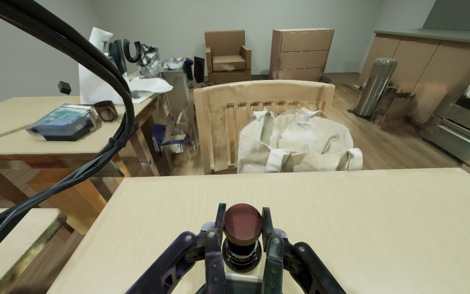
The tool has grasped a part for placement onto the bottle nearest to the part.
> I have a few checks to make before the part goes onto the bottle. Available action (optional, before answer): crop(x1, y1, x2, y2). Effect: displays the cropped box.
crop(200, 180, 300, 280)
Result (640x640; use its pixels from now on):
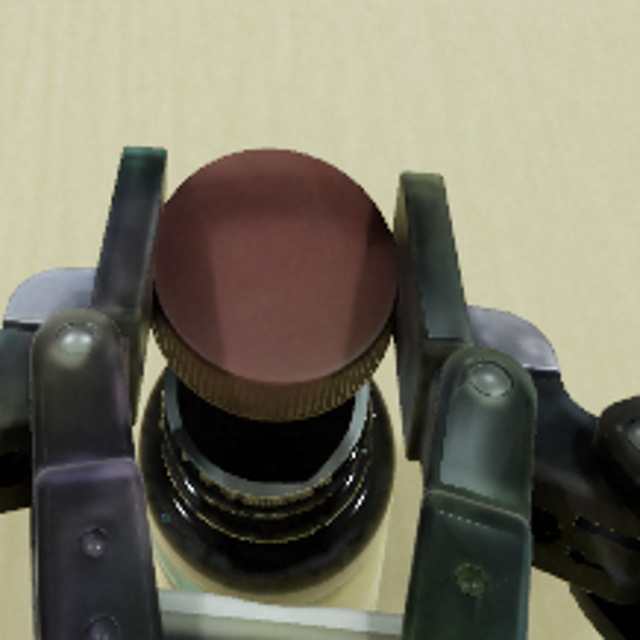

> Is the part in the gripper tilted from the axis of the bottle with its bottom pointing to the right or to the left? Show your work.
Bottom at (270, 289)
10 mm back along its center line: (274, 257)
If it were straight, that would be at (270, 255)
The difference has a component of 4.3 px to the right
At about 6.22 px/mm, that's 4.3 / 6.22 = 0.7 mm
Its tail end leans asin(0.7 / 10) = 4° that way, so its bottom points to the left
Answer: Left

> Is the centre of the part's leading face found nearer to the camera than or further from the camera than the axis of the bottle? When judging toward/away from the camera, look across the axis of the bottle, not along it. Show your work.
Bottom at (270, 289), bottle at (265, 382)
Gap along the axis ≈ 17.1 mm
Pushed straight on, it lands at (270, 341)
Its miss has a component of 41.4 px further from the camera
Scale that way ≈ 5.84 px/mm
Offset = 41.4 / 5.84 = 7.1 mm
Answer: Further
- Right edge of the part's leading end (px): (395, 294)
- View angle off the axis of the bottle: 25°
